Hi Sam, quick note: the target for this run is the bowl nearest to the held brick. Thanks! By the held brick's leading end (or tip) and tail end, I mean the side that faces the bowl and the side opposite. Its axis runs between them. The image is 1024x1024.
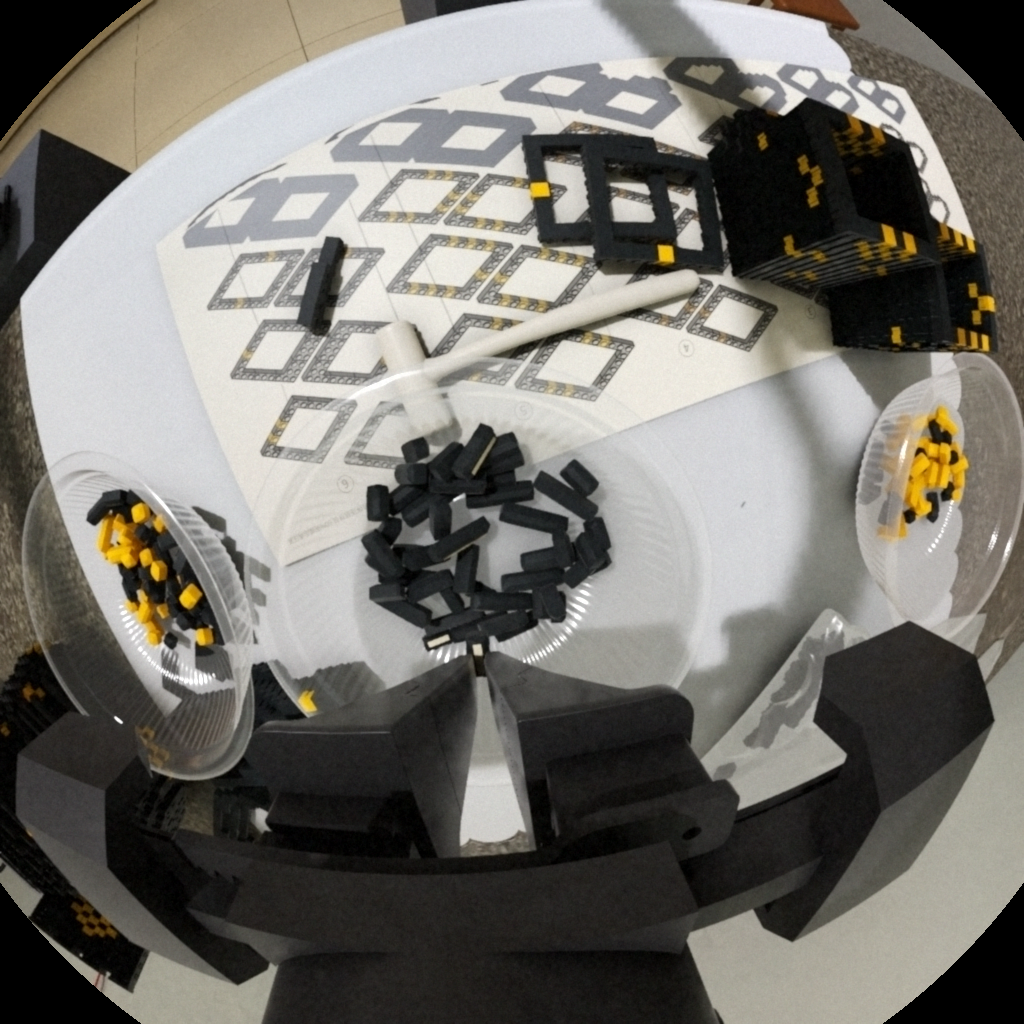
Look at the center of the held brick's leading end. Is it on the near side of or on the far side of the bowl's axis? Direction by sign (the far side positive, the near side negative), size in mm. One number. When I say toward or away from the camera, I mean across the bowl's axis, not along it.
6.9
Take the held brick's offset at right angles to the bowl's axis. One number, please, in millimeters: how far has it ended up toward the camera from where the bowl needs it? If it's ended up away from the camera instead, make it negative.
-6.9 mm
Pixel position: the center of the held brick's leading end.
[479, 651]
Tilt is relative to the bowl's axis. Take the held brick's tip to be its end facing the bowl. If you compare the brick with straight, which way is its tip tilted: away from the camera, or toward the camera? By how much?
Away from the camera, 11 degrees
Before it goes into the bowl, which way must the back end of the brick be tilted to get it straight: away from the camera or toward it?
The back end must be tilted 11° away from the camera.
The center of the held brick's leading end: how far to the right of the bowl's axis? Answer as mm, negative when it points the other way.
1.2
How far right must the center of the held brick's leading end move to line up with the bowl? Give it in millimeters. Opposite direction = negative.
-1.2
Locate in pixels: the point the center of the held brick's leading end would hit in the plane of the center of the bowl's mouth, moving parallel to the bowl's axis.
[479, 644]
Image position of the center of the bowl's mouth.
[476, 626]
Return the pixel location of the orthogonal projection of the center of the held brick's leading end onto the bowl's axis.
[476, 633]
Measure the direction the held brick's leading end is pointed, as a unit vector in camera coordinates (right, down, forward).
[-0.06, -0.06, 1.00]
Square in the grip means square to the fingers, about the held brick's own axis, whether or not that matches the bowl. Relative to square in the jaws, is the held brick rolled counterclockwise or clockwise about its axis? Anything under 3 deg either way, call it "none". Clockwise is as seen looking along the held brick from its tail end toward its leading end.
none
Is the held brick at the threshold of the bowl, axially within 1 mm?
no
